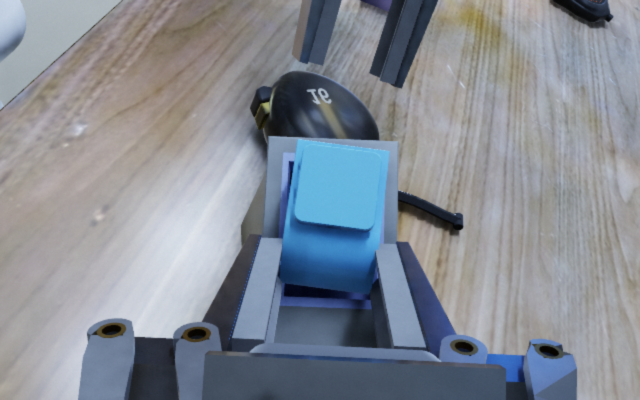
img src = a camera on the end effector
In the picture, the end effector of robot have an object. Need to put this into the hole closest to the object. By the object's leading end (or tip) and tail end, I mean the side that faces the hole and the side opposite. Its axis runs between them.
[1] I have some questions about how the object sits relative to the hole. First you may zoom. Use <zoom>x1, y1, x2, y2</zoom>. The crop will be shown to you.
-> <zoom>170, 40, 450, 320</zoom>
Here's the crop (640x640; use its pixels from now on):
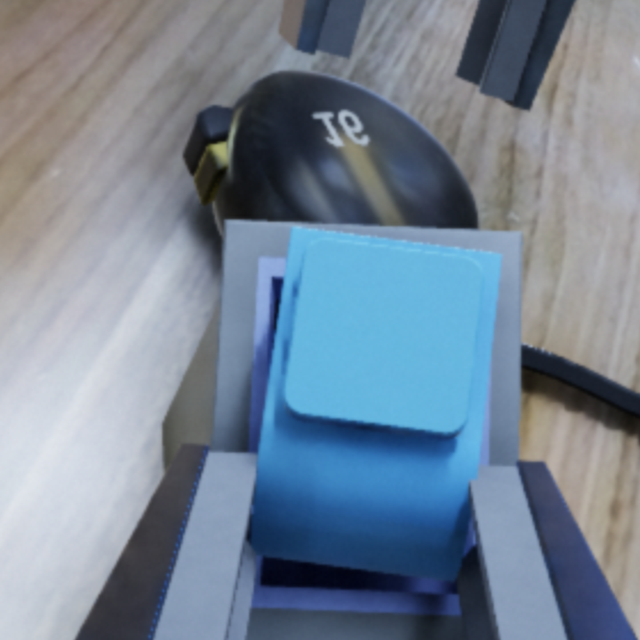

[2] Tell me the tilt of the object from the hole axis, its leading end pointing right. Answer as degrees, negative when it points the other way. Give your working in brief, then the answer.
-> Leading end at [372, 418]
20 mm back along its center line: [376, 393]
If it were straight, that would be at [376, 397]
The difference has a component of 0.6 px right
At about 6.95 px/mm, that's 0.6 / 6.95 = 0.1 mm
Its tail end leans asin(0.1 / 20) = 0° that way
Answer: 0

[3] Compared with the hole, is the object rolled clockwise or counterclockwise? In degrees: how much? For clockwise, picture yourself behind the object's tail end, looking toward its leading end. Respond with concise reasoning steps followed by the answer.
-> Across its leading end, its midline runs from [273, 405] to [470, 431]
Matched to the hole, that would run from [273, 414] to [471, 422]
So it's rolled about 5° clockwise
Answer: clockwise, 5°

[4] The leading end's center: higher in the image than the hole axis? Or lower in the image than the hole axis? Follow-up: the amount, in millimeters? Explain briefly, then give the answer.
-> Leading end at [372, 418], hole at [369, 431]
Gap along the axis ≈ 0.8 mm
Pushed straight in, it lands at [372, 419]
Its miss has a component of 12.4 px up in the image
Scale that way ≈ 6.2 px/mm
Offset = 12.4 / 6.2 = 2.0 mm
Answer: higher, 2.0 mm

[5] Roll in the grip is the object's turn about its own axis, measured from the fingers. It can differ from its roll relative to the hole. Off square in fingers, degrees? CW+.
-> +5°

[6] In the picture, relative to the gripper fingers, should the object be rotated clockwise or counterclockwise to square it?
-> It should be rotated counterclockwise.

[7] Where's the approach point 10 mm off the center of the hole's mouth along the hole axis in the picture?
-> [371, 422]

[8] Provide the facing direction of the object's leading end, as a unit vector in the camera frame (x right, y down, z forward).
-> [-0.01, 0.22, 0.98]

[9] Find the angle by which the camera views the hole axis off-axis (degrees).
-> 8°

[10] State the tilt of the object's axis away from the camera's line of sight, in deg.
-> 10°
